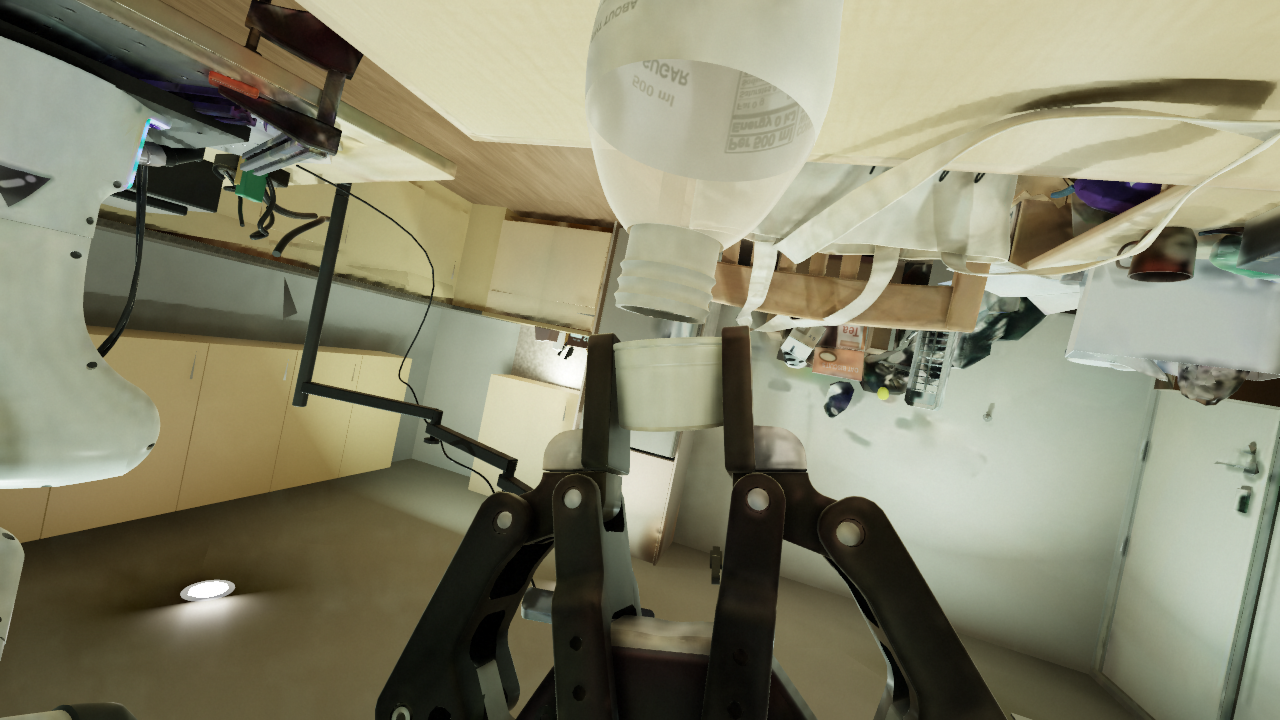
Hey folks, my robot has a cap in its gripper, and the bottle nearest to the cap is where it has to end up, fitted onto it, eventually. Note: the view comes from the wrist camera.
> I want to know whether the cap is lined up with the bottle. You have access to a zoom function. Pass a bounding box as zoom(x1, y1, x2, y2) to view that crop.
zoom(580, 230, 780, 430)
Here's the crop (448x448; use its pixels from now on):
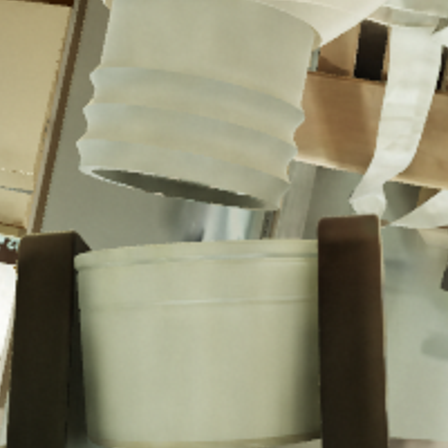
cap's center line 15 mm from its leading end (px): [207, 370]
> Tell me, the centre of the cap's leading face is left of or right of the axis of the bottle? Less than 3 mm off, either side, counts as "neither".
right
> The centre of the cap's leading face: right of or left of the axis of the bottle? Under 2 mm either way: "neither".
right
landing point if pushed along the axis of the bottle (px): [212, 198]
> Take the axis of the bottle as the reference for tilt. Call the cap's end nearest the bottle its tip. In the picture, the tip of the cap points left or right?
left
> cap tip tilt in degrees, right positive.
-14
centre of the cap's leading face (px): [202, 250]
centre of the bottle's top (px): [178, 189]
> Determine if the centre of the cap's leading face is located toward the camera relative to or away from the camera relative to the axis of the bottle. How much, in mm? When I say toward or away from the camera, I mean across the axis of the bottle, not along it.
Can't tell exactly from this view: probably between 2.0 mm toward and 10.0 mm away. A closer look or another angle would help.
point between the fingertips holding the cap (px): [207, 248]
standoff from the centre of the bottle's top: 6.6 mm
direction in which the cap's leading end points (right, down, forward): [-0.05, -1.00, 0.03]
